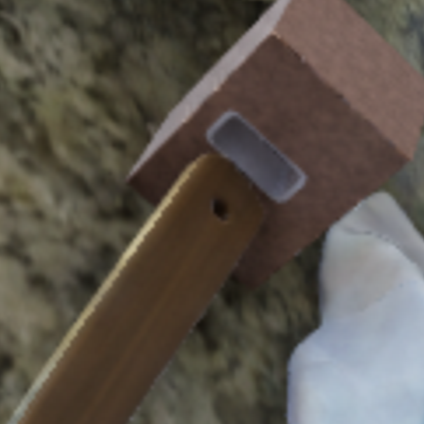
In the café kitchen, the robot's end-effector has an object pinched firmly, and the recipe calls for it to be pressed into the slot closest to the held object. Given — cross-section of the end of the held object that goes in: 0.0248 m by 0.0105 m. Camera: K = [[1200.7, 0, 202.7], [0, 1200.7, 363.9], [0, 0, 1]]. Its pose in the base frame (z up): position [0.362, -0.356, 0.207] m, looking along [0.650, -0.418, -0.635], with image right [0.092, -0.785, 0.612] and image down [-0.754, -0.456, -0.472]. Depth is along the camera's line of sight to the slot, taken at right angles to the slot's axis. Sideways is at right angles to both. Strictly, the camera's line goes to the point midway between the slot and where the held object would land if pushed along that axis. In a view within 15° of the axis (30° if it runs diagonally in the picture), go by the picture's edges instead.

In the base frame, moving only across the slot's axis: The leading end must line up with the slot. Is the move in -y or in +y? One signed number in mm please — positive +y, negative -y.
+0.4
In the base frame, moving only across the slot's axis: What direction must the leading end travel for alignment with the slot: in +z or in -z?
+z
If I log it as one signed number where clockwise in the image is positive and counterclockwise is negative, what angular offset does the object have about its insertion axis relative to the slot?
8.1°
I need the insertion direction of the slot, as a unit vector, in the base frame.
[0.97, -0.25, 0.00]
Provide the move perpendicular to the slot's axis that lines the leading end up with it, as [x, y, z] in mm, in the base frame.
[0.1, 0.4, 9.6]
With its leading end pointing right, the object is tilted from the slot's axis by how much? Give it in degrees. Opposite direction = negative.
+3.8
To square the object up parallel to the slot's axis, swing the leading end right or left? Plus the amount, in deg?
Left, 3.8°
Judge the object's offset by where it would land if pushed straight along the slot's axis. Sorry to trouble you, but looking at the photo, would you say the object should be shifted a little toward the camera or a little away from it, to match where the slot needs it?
toward
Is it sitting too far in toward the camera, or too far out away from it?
Too far out away from it
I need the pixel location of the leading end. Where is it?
(232, 182)
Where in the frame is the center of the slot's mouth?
(255, 157)
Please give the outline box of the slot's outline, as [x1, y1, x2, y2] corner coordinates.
[207, 112, 304, 200]
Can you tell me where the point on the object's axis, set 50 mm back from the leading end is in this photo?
(165, 282)
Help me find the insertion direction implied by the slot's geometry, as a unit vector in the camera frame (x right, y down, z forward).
[0.28, -0.62, 0.73]
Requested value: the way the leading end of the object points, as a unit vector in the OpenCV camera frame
[0.35, -0.60, 0.72]
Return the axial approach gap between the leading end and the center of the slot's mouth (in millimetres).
1.9 mm
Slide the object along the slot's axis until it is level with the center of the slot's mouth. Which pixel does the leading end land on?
(234, 178)
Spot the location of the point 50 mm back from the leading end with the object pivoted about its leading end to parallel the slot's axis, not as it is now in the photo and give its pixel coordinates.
(178, 286)
